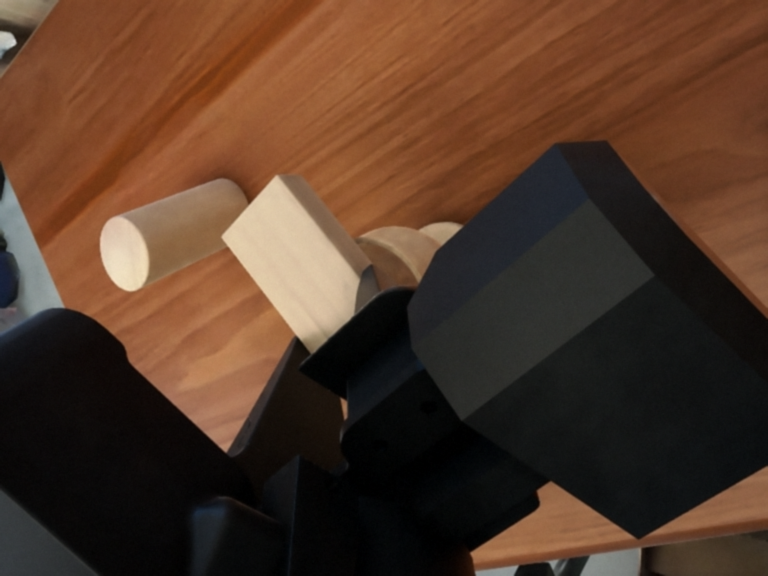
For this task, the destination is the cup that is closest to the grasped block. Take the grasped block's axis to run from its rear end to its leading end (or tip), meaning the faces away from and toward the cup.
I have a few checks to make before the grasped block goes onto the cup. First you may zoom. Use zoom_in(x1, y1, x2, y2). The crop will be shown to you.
zoom_in(170, 120, 540, 490)
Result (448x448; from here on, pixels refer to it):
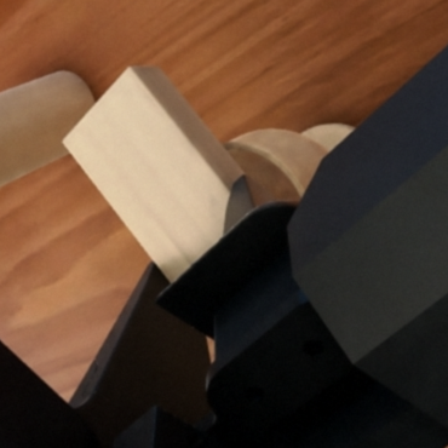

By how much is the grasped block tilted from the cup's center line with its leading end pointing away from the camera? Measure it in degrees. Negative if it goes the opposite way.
+10

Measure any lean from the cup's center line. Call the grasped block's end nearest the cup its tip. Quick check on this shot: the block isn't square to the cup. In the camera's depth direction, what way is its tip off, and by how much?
Away from the camera, 10°

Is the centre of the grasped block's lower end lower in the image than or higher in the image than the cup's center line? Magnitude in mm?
Higher, 1 mm

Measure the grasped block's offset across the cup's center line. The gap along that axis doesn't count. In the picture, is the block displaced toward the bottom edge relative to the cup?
No

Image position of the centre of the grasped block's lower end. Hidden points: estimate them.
x=226, y=230

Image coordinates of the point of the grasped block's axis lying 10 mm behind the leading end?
x=209, y=238

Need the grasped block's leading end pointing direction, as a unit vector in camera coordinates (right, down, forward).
[0.40, -0.15, 0.90]

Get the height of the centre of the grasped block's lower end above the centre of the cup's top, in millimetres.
6 mm

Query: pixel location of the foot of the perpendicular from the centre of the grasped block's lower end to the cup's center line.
x=227, y=233
